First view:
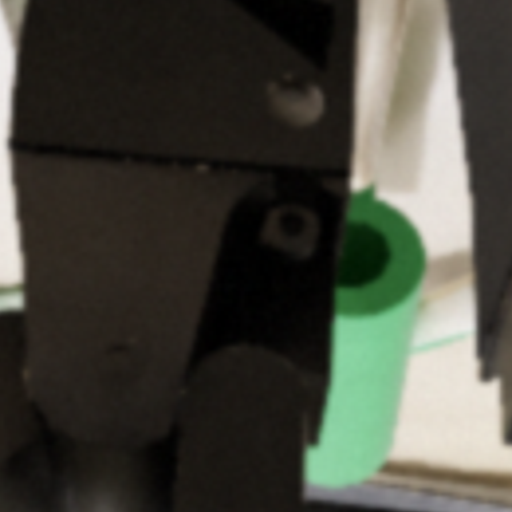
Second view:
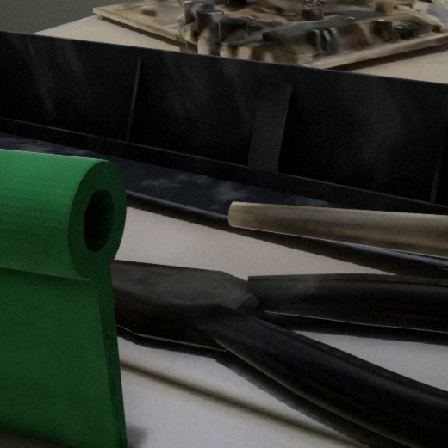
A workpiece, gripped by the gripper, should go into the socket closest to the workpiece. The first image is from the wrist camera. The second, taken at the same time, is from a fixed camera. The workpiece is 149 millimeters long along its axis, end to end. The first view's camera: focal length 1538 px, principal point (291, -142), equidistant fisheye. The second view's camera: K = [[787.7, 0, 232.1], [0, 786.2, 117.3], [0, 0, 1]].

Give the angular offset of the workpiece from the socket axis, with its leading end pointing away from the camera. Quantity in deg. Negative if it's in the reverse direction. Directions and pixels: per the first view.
1
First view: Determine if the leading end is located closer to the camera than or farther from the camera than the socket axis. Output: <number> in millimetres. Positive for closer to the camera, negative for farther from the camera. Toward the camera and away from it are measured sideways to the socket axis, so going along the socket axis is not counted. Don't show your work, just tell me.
4
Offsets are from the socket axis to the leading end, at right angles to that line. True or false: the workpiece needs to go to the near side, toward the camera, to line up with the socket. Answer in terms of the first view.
False
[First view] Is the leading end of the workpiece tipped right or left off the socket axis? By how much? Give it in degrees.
1° left
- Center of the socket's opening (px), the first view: (351, 254)
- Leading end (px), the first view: (357, 177)
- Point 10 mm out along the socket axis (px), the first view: (355, 216)
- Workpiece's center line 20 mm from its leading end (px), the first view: (370, 87)
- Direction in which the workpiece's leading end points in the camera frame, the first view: [-0.04, 0.71, 0.70]
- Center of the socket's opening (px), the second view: (99, 219)
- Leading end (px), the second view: (232, 213)
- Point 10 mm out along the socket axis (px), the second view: (149, 226)
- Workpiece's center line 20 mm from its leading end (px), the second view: (348, 226)
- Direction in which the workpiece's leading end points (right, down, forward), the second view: [-0.93, -0.06, 0.36]
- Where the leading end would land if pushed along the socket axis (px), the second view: (98, 197)
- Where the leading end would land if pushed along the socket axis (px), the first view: (347, 278)
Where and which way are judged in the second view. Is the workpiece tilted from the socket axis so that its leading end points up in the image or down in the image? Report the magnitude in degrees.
1° down
